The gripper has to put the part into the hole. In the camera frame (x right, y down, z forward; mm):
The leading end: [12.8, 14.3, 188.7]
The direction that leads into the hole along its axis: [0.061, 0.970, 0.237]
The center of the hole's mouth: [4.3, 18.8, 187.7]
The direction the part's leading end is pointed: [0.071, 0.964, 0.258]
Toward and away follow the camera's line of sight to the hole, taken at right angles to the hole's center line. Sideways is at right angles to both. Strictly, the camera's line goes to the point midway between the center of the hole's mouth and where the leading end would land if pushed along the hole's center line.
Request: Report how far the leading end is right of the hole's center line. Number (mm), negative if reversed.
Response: +8.7

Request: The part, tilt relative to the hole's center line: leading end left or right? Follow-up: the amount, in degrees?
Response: right, 1°

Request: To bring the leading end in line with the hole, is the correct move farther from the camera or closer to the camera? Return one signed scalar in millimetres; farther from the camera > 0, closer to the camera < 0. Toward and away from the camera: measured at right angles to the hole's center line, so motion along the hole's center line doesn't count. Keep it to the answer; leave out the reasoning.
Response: -2.3

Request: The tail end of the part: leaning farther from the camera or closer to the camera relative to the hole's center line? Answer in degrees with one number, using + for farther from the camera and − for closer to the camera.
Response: -1
